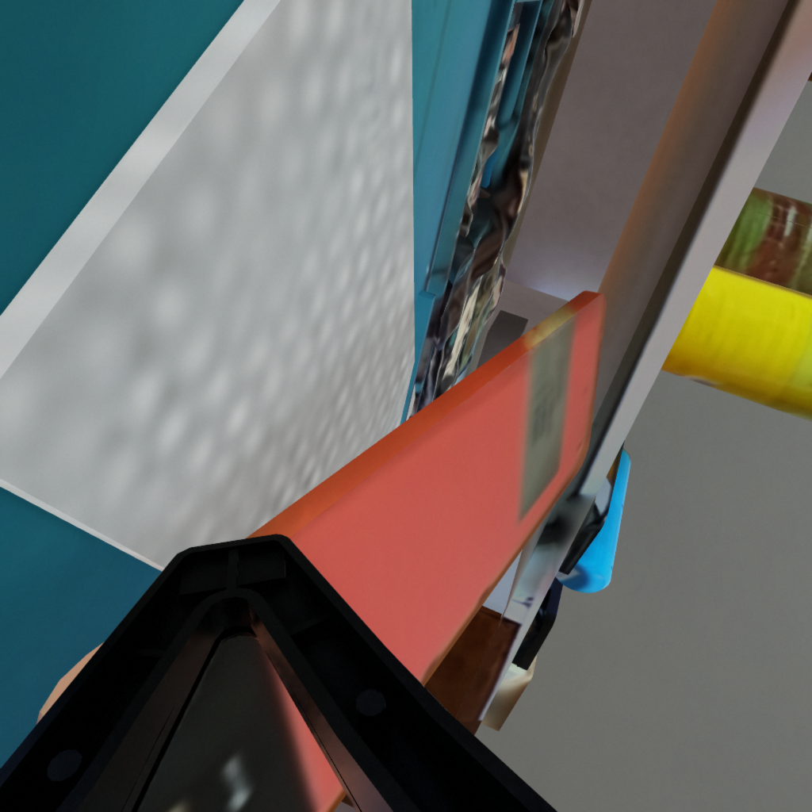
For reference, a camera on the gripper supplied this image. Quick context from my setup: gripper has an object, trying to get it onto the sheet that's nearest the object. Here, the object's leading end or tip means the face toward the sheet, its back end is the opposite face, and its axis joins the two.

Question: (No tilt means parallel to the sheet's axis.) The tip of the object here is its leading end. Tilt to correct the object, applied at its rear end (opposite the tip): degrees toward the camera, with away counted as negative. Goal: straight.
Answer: -20°
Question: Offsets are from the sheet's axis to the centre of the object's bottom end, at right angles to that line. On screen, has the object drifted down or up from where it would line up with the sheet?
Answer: Down
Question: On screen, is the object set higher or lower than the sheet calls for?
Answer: lower
